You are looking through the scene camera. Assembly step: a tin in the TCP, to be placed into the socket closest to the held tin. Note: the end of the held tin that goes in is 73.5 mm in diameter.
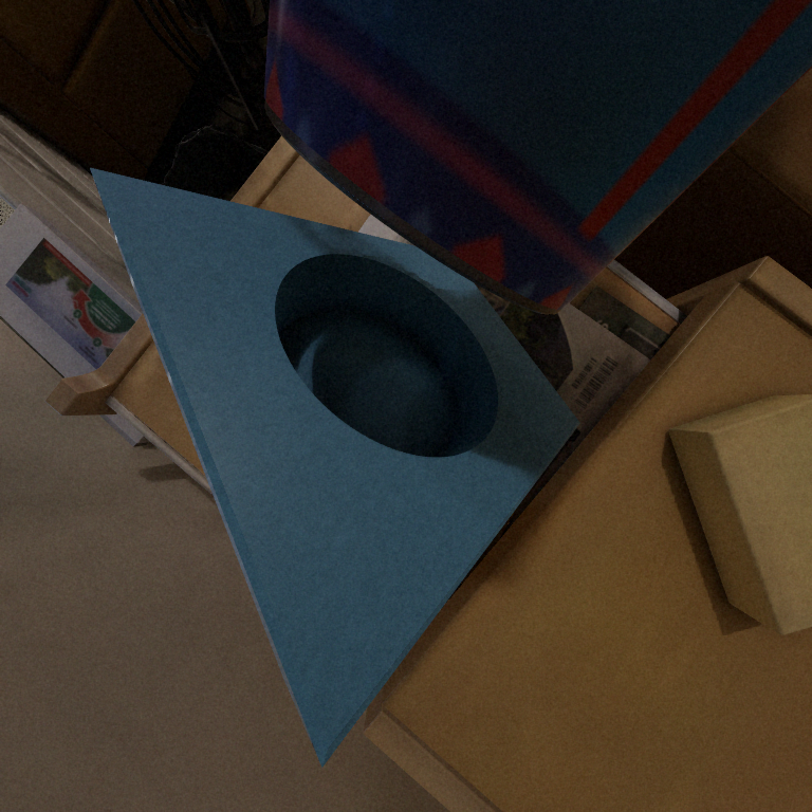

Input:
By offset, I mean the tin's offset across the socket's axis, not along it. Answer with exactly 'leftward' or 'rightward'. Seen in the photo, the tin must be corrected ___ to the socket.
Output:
rightward
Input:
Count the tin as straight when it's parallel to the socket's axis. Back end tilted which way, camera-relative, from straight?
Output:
Away from the camera.
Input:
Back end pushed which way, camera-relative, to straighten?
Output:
Toward the camera.
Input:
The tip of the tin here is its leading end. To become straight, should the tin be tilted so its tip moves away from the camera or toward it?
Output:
It should be tilted so its tip moves away from the camera.
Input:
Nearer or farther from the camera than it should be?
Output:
farther
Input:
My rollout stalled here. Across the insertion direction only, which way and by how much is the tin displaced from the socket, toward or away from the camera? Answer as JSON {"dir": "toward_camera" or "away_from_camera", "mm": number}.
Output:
{"dir": "away_from_camera", "mm": 6}
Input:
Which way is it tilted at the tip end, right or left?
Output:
right
